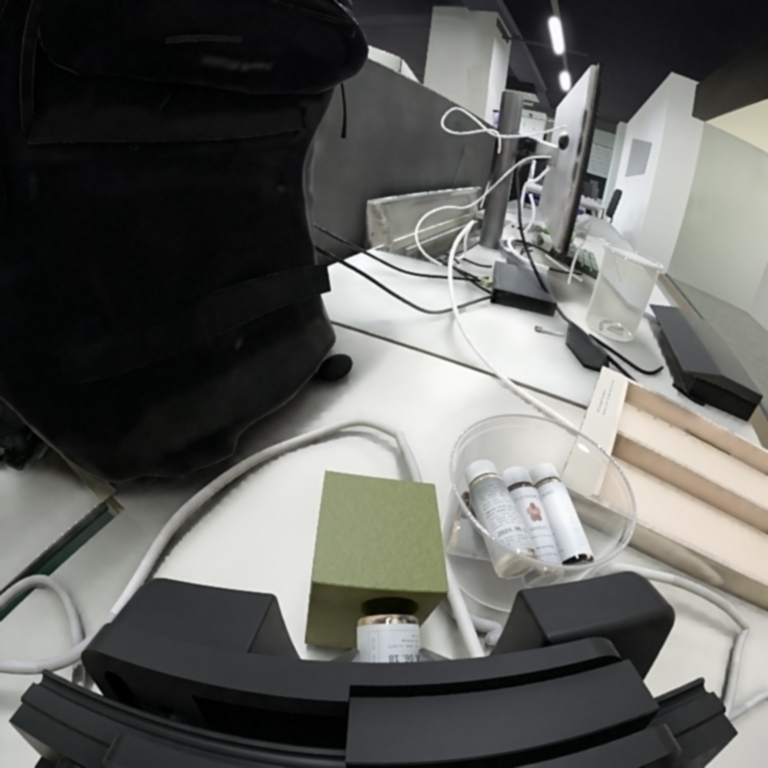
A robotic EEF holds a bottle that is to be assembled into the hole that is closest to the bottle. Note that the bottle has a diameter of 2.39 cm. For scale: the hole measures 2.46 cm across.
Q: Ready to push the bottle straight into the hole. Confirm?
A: Not yet. Swing the bottle's back end 13° towards the camera, pivoting on its leading end. Shift the bottle 0.0007 m right and 0.0036 m away from the camera. Then push it straight in.
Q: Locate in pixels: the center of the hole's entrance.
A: [389, 608]
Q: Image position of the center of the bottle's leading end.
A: [387, 618]
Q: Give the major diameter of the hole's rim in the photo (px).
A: 60
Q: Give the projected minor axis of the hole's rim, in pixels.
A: 22
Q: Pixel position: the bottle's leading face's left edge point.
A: [357, 618]
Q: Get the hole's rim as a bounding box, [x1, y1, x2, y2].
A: [359, 596, 419, 618]
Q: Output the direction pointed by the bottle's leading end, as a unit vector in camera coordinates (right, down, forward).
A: [-0.03, -0.74, 0.67]
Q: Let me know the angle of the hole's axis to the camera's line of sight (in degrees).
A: 67
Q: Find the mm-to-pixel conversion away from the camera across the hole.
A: 0.9
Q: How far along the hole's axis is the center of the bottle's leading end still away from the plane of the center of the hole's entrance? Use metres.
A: 0.0058 m
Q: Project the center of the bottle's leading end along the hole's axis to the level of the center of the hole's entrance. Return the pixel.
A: [387, 605]
